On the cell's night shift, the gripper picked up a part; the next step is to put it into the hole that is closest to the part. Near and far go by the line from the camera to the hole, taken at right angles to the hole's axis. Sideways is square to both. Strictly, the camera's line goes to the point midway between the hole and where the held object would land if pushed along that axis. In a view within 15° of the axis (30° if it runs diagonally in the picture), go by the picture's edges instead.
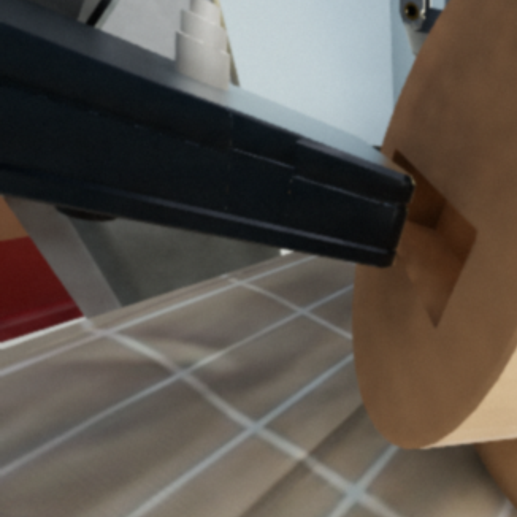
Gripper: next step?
Roll the part 4 degrees clockwise, as seen from its tail end. Move the part 3.2 mm toward the bottom of the picture and 6.9 mm to the near side. Then guide it straight in.
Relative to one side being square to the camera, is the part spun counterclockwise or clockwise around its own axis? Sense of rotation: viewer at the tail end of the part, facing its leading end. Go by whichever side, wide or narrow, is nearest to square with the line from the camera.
Clockwise
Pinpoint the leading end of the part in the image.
(374, 188)
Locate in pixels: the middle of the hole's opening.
(410, 217)
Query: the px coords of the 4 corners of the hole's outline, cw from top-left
(395, 147), (478, 232), (435, 330), (376, 210)
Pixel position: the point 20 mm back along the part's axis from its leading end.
(260, 151)
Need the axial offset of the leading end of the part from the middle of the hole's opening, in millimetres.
6.9
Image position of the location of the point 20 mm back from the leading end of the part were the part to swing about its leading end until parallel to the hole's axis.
(261, 147)
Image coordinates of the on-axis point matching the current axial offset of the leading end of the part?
(378, 206)
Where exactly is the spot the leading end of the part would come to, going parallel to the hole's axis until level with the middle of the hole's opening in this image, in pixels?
(405, 200)
